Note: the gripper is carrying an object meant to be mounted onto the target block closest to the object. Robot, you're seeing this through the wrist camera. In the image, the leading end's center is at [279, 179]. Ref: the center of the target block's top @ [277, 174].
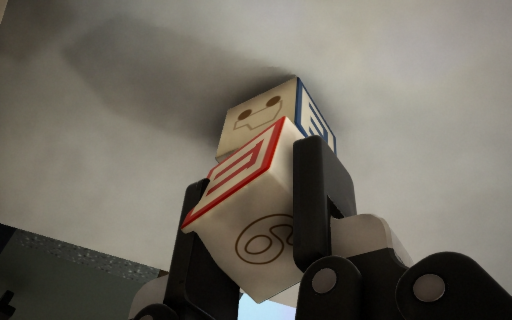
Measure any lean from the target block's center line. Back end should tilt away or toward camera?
away

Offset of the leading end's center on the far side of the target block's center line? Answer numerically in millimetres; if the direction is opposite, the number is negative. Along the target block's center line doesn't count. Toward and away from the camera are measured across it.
-8.8

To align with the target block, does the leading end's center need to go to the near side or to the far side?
far side

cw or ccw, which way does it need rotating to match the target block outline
cw

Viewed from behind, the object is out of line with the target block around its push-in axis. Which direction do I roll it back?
Clockwise

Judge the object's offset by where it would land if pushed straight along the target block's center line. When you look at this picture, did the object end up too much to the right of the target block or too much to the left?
right

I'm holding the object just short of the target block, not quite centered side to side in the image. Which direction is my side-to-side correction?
Leftward.

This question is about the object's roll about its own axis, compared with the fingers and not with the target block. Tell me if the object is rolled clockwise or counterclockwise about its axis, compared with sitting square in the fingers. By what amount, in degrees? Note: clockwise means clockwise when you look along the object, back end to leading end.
counterclockwise, 13°
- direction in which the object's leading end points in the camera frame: [0.18, -0.47, 0.86]
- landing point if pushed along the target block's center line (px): [281, 153]
